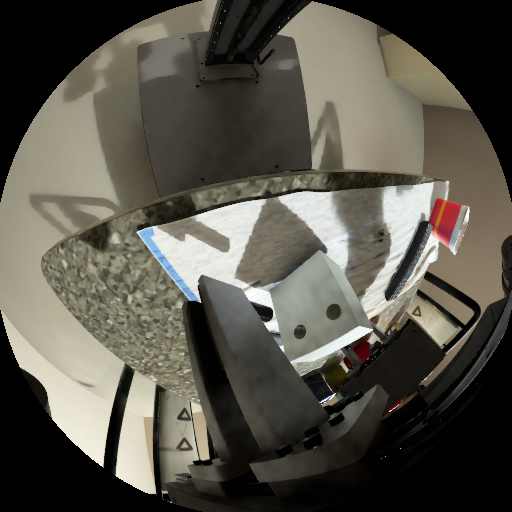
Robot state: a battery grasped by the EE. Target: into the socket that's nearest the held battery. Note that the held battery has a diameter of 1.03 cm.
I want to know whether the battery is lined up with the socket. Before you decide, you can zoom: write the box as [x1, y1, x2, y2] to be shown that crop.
[240, 280, 340, 380]
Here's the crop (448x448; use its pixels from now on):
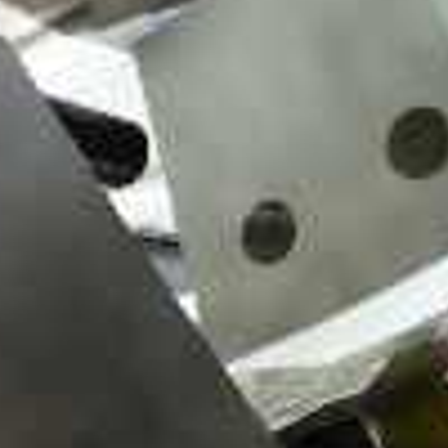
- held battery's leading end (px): (127, 156)
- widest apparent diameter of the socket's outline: 67 px
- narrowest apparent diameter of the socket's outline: 54 px
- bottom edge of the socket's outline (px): (260, 265)
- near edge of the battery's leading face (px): (152, 160)
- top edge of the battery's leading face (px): (136, 122)
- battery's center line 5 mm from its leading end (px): (102, 149)
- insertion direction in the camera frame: [0.75, 0.39, 0.53]
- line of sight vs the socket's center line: 37°
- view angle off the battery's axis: 48°
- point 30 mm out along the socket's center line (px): (142, 211)
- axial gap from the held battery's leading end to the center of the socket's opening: 31.3 mm
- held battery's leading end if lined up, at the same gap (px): (136, 210)
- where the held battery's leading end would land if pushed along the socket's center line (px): (257, 187)
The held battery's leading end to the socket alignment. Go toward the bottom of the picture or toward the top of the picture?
down
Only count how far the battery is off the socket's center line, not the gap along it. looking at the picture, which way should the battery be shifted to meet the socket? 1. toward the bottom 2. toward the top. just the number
1
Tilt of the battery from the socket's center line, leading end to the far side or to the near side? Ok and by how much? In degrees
0°
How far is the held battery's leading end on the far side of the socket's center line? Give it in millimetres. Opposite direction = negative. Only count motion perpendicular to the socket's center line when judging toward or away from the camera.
+4.4
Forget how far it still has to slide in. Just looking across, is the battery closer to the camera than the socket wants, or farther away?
farther away
